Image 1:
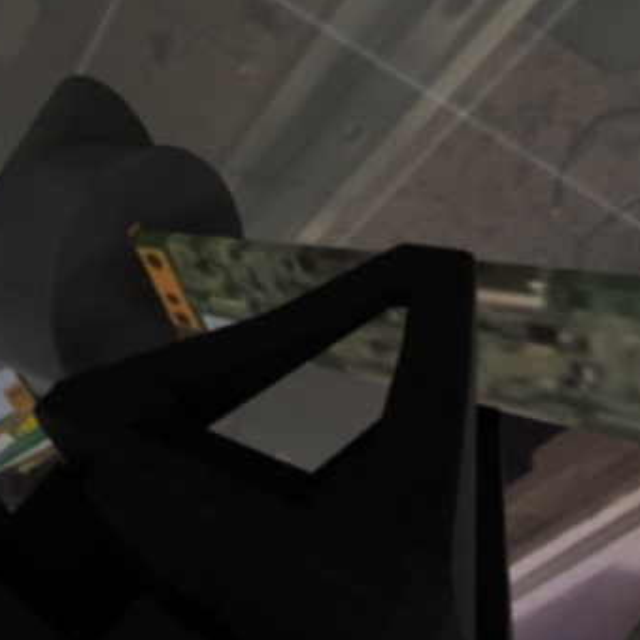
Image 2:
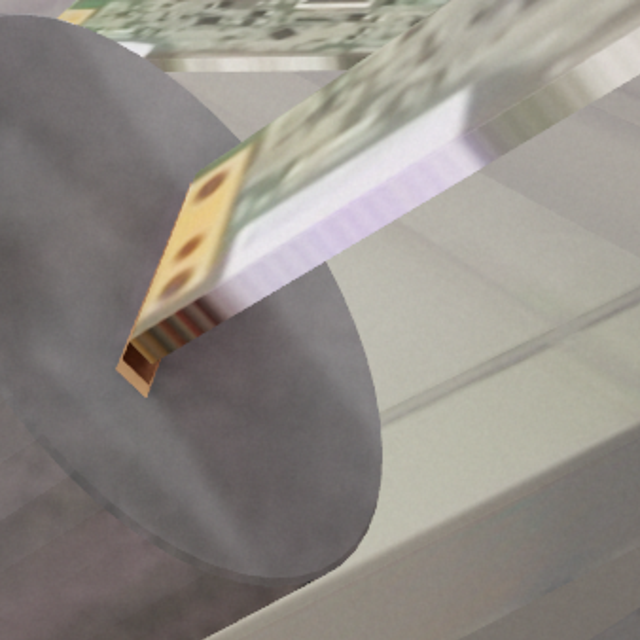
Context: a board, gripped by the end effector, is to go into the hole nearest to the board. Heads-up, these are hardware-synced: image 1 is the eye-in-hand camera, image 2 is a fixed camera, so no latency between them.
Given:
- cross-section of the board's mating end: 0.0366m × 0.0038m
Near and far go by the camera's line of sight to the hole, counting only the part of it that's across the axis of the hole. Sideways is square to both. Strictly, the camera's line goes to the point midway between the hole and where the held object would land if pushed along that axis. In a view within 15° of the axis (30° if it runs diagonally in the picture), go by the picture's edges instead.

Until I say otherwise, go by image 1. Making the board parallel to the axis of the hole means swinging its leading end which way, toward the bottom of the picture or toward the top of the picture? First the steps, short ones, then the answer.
Leading end at (159, 283)
50 mm back along its center line: (314, 310)
If it were straight, that would be at (308, 316)
The difference has a component of 6.6 px toward the top of the picture
At about 4.26 px/mm, that's 6.6 / 4.26 = 1.5 mm
Its back end leans asin(1.5 / 50) = 2° that way, so its leading end points toward the bottom of the picture
=> up

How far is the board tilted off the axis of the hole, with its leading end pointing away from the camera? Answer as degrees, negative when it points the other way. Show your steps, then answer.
Leading end at (159, 283)
50 mm back along its center line: (314, 310)
If it were straight, that would be at (308, 316)
The difference has a component of 4.7 px further from the camera
At about 2.35 px/mm, that's 4.7 / 2.35 = 2.0 mm
Its back end leans asin(2.0 / 50) = 2° that way, so its leading end points nearer to the camera
=> -2

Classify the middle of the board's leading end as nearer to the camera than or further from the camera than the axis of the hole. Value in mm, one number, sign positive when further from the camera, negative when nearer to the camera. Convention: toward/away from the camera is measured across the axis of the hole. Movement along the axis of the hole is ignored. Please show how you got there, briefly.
Image 1: leading end at (159, 283), hole at (160, 283)
Image 2: leading end at (173, 264), hole at (170, 282)
Let g be the gap along the axis, d the offset away from image 1's camera, and s the offset downward in image 1
s ≈ 0.0 mm
In image 1 it looks -0.4 mm out along the axis: 0.72 g + 0.7 d = -0.4
In image 2 it looks 1.6 mm out along the axis: 0.86 g - 0.25 d - 0.45 s = 1.6
Solving: g = 1.3 mm, d = -1.9 mm
=> -1.9
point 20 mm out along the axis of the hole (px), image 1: (212, 295)
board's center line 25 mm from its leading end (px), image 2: (337, 159)
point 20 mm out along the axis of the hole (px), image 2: (293, 194)
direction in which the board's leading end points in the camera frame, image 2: [-0.69, 0.42, 0.59]
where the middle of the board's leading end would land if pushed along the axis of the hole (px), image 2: (165, 269)
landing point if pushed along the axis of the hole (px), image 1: (156, 282)
